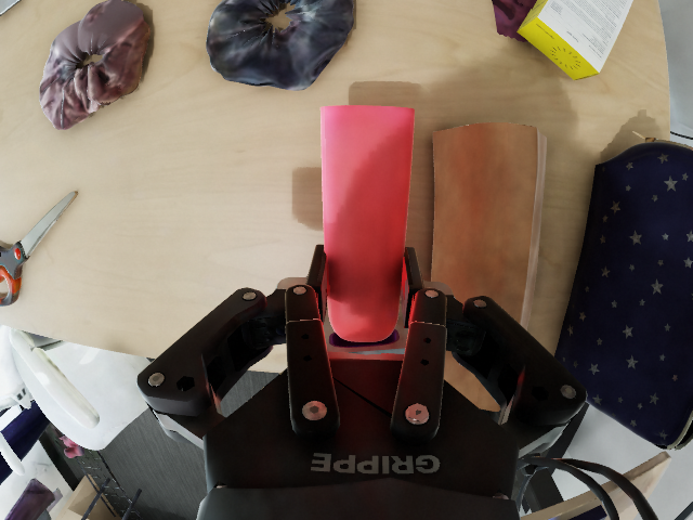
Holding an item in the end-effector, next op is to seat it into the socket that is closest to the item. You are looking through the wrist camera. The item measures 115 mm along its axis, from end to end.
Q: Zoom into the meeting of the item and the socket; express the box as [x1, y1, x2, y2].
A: [230, 90, 530, 390]
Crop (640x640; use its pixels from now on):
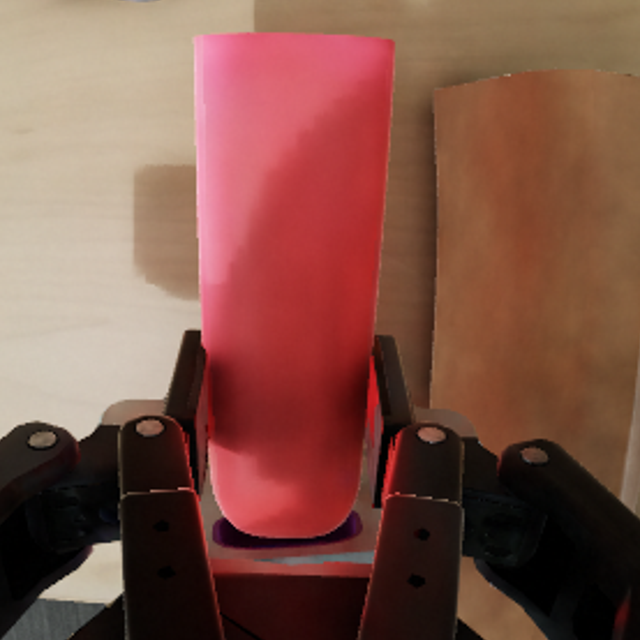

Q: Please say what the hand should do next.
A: Tilt the item's back end 5 degrees left and 3 degrees farther from the camera, pivoting on its leading end. Shift the item 7 mm farther from the camera. Then slide it straight in.
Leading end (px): [285, 527]
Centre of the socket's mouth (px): [287, 527]
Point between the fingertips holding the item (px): [288, 370]
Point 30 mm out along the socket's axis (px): [280, 421]
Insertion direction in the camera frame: [0.07, 0.95, 0.29]
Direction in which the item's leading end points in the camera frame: [-0.01, 0.94, 0.34]
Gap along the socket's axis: 4 mm
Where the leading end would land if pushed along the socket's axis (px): [286, 539]
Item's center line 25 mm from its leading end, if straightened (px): [280, 437]
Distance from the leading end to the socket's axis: 7 mm
